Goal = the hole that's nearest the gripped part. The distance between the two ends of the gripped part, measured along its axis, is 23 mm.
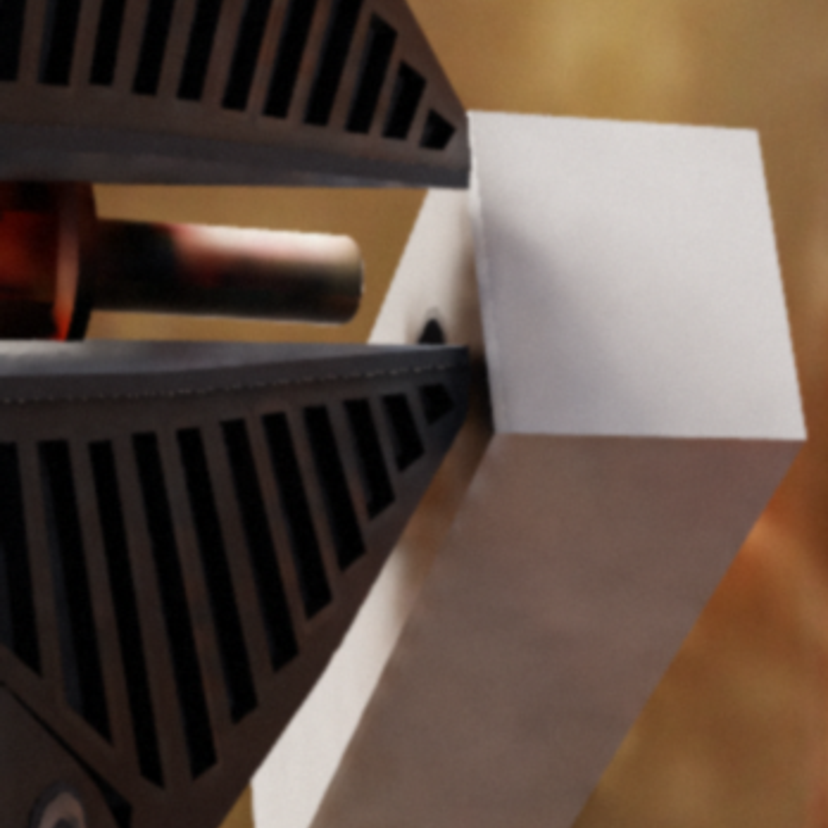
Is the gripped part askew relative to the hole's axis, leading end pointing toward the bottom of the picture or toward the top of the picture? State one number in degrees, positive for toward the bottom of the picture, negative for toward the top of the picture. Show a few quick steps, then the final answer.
Leading end at [351, 281]
10 mm back along its center line: [188, 274]
If it were straight, that would be at [182, 274]
The difference has a component of 0.2 px toward the bottom of the picture
At about 16.36 px/mm, that's 0.2 / 16.36 = 0.0 mm
Its tail end leans asin(0.0 / 10) = 0° that way
Final answer: 0
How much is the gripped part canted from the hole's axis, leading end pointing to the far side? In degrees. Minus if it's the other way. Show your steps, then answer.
If it were straight, the gripped part would be seen about 78° from end-on
It's seen about 70° from end-on
Its tail end leans 78 - 70 = 8° to the near side, so its leading end points to the far side
Final answer: 8
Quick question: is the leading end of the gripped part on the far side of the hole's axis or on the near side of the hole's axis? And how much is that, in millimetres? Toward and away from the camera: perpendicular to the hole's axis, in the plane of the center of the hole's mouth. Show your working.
Leading end at [351, 281], hole at [428, 395]
Gap along the axis ≈ 3.9 mm
Pushed straight in, it lands at [415, 284]
Its miss has a component of 16.9 px to the far side
Scale that way ≈ 3.7 px/mm
Offset = 16.9 / 3.7 = 4.6 mm
Final answer: 4.6 mm to the far side
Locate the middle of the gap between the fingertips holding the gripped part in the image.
[239, 264]
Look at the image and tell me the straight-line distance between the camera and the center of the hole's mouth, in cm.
22.4 cm
